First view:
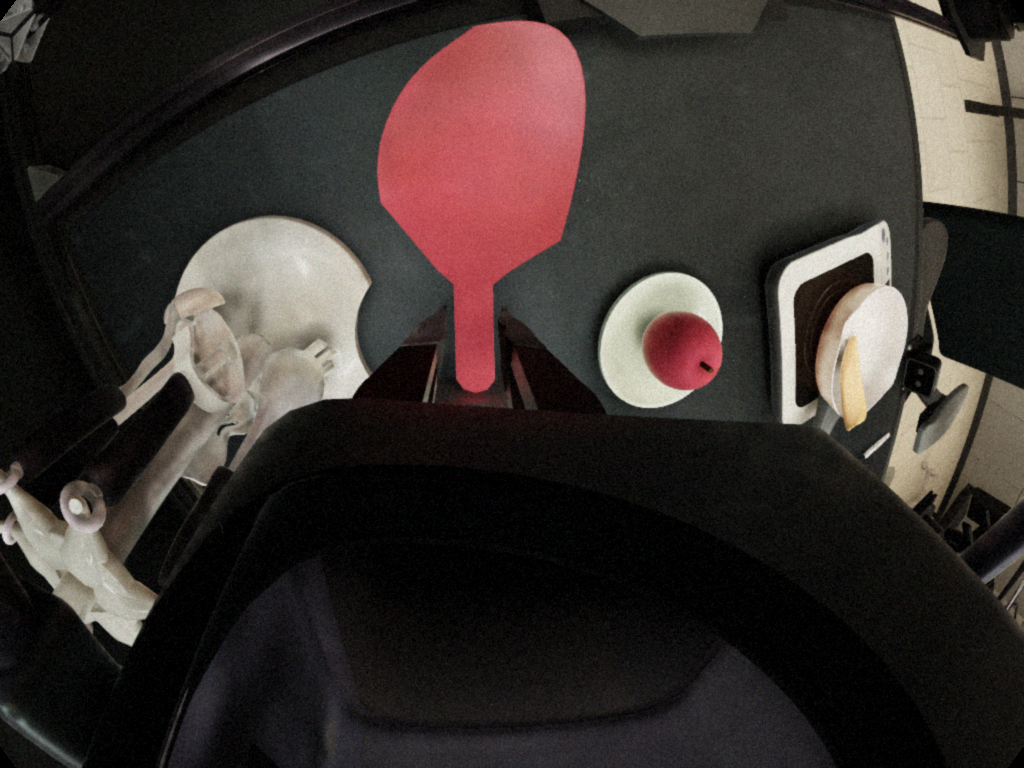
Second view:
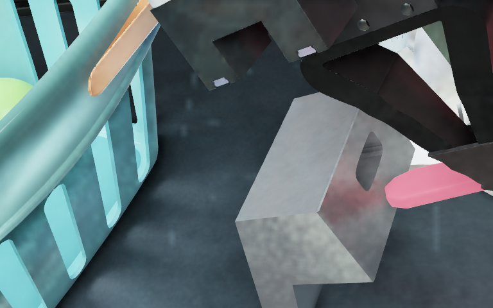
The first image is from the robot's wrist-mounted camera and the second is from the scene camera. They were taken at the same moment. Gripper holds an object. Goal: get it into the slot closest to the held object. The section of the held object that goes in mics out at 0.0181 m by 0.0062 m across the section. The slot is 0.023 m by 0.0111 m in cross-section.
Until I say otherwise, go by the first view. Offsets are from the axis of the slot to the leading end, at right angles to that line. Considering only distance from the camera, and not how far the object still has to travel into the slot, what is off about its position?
It is too far from the camera
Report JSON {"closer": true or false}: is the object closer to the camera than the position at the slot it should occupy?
{"closer": false}
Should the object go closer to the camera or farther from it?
Closer
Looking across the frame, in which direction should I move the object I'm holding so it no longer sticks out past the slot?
To the left.
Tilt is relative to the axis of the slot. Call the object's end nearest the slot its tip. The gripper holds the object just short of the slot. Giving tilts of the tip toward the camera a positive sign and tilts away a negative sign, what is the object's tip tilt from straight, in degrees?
-4°
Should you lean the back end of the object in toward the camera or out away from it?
away
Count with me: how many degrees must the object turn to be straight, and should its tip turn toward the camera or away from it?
4 degrees, toward the camera.
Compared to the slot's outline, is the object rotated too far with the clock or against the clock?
with
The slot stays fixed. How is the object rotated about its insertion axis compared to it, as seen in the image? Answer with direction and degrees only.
clockwise 9 degrees
